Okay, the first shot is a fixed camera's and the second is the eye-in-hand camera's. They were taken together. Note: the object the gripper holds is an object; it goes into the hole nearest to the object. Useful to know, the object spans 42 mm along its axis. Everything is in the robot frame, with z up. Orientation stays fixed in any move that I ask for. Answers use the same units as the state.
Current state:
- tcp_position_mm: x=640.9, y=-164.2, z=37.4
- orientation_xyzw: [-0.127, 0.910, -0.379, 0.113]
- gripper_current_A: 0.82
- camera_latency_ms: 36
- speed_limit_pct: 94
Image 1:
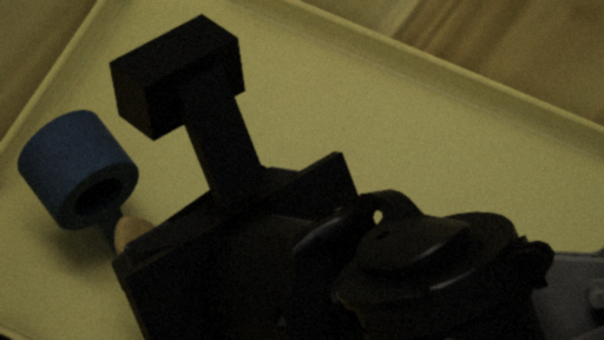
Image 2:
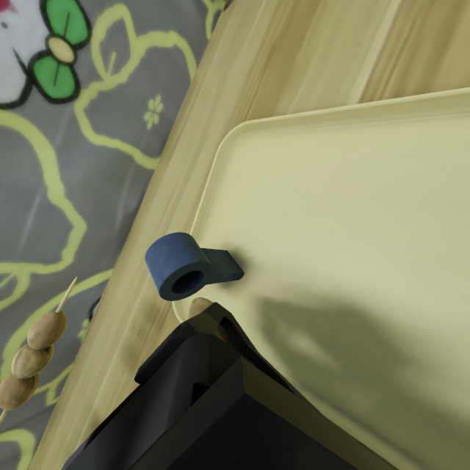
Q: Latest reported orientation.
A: [-0.127, 0.910, -0.379, 0.113]
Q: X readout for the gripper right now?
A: 640.9 mm
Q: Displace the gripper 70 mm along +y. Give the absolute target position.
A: x=640.9, y=-94.2, z=37.4
